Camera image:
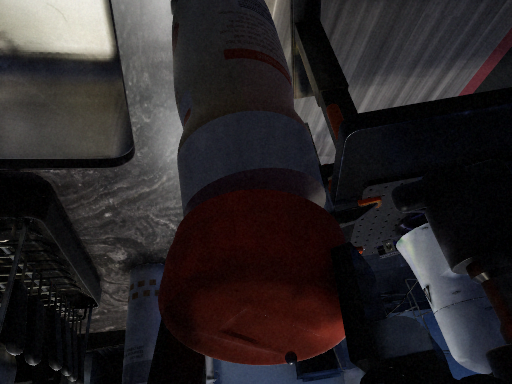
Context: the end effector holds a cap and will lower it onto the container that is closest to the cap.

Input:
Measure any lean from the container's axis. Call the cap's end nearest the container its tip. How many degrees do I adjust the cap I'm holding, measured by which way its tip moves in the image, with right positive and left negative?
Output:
-8°

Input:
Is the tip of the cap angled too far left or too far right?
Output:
Too far right

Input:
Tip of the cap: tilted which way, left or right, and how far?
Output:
8° to the right

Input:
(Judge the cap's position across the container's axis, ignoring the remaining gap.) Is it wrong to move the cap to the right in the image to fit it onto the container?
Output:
No

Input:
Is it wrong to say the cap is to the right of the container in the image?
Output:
Yes

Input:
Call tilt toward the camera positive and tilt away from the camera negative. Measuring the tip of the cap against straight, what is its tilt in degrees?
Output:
-15°

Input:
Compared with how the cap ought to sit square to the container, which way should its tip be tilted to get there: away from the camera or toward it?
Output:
Toward it

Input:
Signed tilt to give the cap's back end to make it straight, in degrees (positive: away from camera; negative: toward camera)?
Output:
+15°
